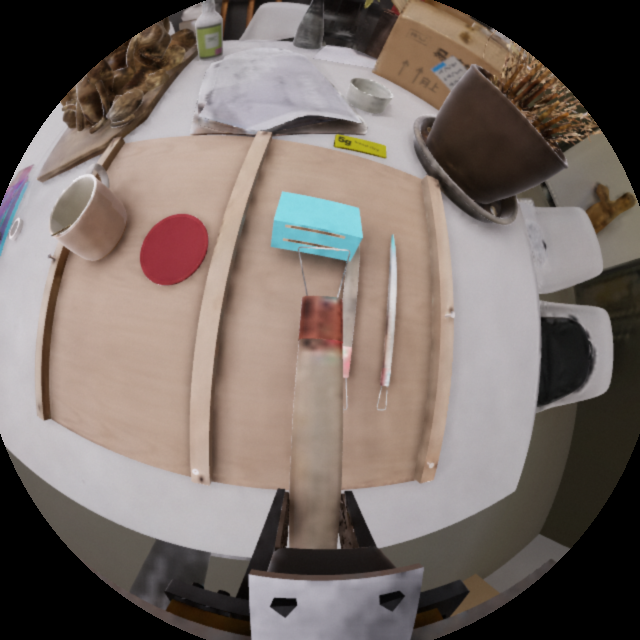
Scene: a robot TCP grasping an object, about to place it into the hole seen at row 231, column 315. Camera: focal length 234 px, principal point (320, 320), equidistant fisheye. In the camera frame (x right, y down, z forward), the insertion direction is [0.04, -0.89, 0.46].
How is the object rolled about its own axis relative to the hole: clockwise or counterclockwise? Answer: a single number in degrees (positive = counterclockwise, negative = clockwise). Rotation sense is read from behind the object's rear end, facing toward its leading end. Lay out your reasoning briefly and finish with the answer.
Across its leading end, its midline runs from (298, 246) to (349, 250)
Matched to the hole, that would run from (299, 243) to (348, 253)
So it's rolled about 10° counterclockwise
So: 10
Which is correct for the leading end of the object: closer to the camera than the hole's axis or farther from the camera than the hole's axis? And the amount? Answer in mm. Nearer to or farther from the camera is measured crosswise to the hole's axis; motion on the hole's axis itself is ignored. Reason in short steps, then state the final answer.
Leading end at (324, 247), hole at (315, 231)
Gap along the axis ≈ 23.0 mm
Pushed straight in, it lands at (325, 229)
Its miss has a component of 2.3 px closer to the camera
Scale that way ≈ 0.86 px/mm
Offset = 2.3 / 0.86 = 2.7 mm
So: 2.7 mm closer
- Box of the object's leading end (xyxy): [298, 245, 349, 250]
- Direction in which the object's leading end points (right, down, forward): [0.04, -0.89, 0.46]
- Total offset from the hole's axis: 8.5 mm
